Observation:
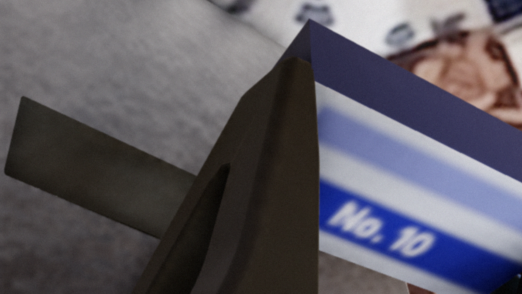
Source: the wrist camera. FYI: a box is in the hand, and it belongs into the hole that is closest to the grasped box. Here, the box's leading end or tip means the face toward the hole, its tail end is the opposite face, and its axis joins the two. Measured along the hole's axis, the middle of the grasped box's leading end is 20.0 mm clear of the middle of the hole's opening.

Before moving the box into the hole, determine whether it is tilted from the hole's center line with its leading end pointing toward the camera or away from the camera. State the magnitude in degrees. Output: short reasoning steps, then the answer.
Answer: If it were straight, the box would be seen about 61° from end-on
It's seen about 52° from end-on
Its tail end leans 61 - 52 = 9° toward the camera, so its leading end points away from the camera
Final answer: away, 9°
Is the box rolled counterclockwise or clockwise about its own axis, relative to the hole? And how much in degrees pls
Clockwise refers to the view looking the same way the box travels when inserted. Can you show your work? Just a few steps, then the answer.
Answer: Across its leading end, its midline runs from [211, 177] to [464, 276]
Matched to the hole, that would run from [211, 181] to [463, 272]
So it's rolled about 2° clockwise
Final answer: clockwise, 2°
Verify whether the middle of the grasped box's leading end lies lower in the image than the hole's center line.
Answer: yes
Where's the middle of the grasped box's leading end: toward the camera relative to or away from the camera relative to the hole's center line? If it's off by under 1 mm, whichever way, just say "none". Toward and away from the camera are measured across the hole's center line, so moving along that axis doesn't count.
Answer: none
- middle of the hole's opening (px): [170, 202]
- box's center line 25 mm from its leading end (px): [450, 135]
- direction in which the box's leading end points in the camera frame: [-0.60, 0.63, 0.49]
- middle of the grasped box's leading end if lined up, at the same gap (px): [244, 125]
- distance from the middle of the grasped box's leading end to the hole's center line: 23.2 mm
